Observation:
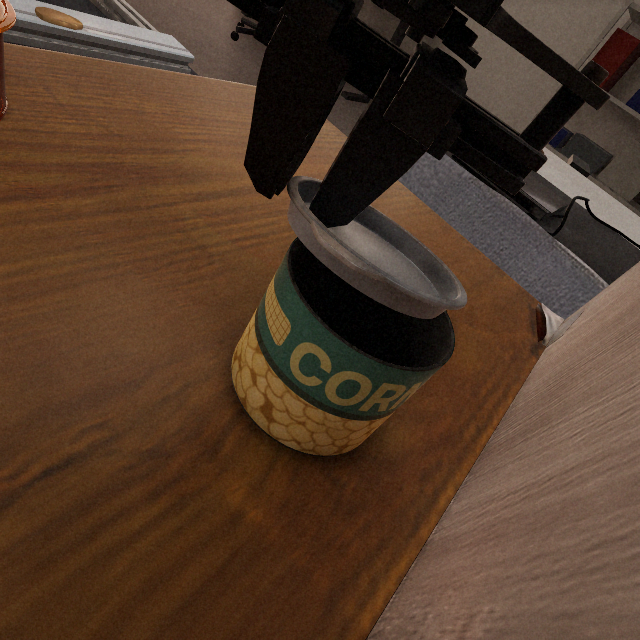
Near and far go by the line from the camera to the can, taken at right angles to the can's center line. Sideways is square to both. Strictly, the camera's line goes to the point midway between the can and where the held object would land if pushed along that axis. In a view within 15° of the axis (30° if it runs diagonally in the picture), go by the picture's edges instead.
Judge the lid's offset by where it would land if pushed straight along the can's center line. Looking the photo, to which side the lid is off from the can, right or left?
Left
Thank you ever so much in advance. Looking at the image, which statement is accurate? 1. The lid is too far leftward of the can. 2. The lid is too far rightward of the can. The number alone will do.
1
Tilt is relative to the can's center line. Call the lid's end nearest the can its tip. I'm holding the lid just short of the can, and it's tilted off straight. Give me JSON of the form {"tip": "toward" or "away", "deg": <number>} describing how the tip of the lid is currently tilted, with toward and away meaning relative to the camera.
{"tip": "toward", "deg": 11}
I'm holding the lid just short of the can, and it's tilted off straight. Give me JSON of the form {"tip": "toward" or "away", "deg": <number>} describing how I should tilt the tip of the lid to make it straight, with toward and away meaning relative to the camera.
{"tip": "away", "deg": 11}
